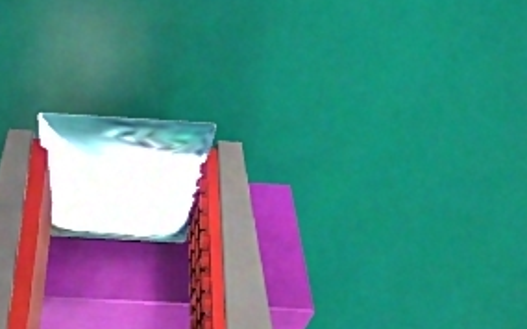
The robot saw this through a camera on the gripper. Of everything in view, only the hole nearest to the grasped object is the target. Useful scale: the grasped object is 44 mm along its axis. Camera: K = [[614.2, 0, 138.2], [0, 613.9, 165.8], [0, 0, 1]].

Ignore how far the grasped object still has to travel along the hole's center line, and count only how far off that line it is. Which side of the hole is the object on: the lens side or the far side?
the lens side

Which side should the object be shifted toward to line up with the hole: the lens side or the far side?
the far side

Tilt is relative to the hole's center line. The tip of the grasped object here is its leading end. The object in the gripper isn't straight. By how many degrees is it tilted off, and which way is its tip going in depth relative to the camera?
6°, tip away from the camera
